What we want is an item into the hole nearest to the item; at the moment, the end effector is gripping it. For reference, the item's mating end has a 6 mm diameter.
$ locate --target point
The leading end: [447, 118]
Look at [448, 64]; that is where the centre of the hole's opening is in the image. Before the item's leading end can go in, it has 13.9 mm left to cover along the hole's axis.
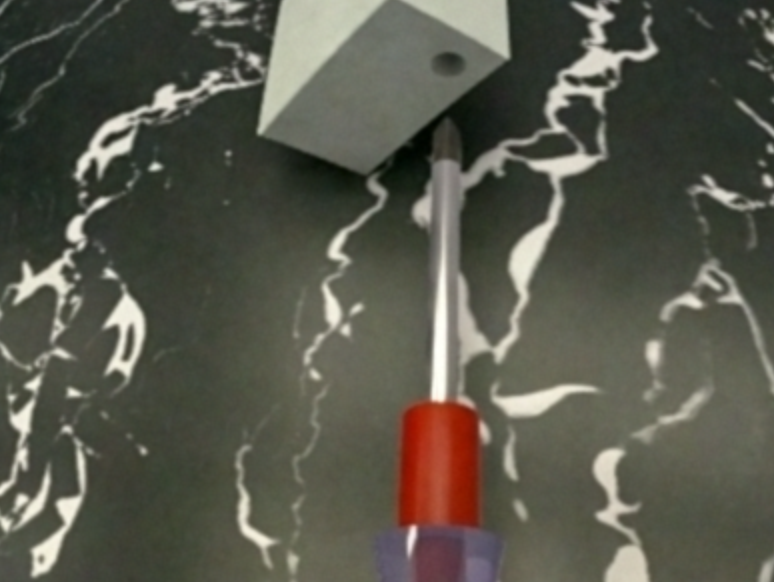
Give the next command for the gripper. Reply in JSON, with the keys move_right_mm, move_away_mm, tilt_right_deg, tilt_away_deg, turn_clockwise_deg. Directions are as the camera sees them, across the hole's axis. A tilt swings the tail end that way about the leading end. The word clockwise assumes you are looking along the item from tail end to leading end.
{"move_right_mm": 0.1, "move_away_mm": -5.3, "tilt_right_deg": 1, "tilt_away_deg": 0, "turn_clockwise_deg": 0}
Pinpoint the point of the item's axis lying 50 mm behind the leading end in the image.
[443, 292]
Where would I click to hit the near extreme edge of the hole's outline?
[448, 52]
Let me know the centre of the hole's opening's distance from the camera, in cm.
21.0 cm
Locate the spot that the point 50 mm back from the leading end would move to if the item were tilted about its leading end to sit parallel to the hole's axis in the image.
[446, 293]
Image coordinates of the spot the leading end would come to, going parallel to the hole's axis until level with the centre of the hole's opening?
[447, 80]
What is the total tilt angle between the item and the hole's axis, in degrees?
1°
